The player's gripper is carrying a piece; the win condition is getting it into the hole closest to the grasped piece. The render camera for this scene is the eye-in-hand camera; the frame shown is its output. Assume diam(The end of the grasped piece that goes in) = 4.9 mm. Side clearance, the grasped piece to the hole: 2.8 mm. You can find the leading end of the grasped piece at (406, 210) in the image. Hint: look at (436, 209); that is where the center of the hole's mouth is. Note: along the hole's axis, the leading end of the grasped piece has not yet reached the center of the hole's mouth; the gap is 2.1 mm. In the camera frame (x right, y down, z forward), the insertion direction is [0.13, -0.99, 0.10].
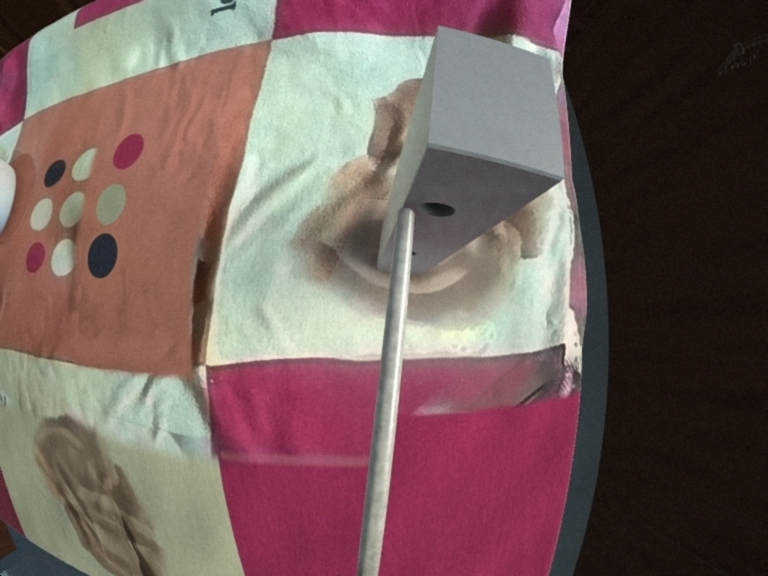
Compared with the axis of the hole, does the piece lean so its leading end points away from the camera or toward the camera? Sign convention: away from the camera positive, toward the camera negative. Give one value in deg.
-1
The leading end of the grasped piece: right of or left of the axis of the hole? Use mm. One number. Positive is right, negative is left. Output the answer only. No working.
-8.0
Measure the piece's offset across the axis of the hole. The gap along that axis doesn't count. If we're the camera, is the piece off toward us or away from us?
toward us
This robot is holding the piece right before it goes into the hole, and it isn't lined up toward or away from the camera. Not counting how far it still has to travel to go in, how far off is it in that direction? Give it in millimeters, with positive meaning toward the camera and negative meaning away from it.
+2.9 mm
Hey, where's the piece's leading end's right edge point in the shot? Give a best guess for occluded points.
(415, 210)
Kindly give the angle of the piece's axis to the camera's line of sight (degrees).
71 degrees
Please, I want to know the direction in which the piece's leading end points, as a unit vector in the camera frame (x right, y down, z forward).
[0.10, -0.99, 0.09]
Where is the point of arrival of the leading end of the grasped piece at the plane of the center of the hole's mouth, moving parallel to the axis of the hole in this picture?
(407, 202)
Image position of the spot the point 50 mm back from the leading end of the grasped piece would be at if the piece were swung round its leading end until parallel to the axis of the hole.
(381, 402)
